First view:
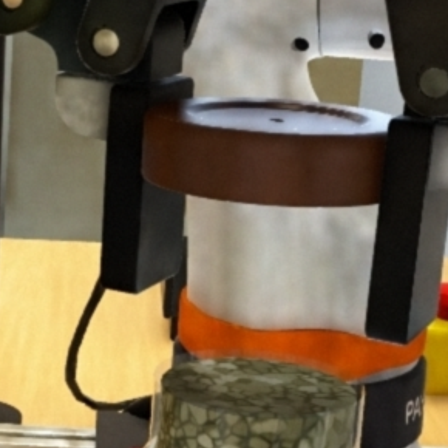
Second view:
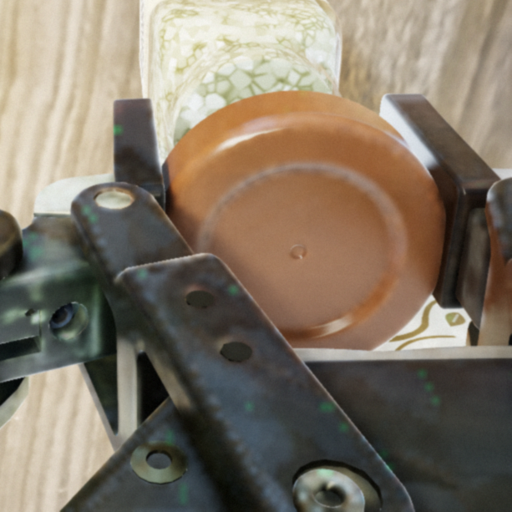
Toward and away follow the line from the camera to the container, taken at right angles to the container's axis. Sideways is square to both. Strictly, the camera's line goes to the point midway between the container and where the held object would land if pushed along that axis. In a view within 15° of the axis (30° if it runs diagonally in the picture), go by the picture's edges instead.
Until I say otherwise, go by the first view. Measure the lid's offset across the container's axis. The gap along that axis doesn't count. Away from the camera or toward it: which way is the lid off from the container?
away
